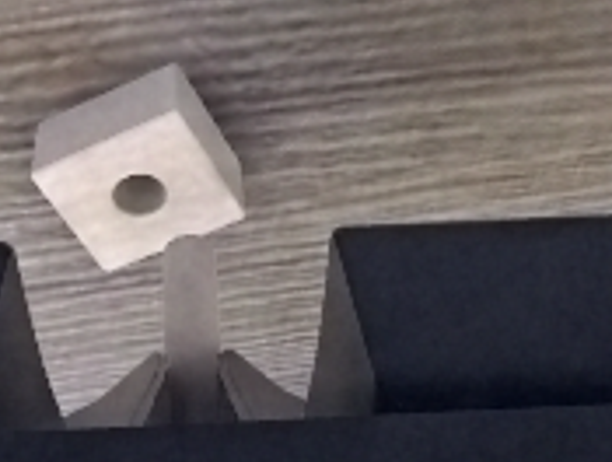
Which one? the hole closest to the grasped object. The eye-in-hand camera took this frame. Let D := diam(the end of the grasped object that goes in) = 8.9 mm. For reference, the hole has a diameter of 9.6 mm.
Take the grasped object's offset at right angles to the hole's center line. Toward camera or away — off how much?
2.5 mm toward the camera.

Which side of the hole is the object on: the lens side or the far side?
the lens side

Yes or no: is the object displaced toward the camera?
Yes

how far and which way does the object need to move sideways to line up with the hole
8.4 mm left
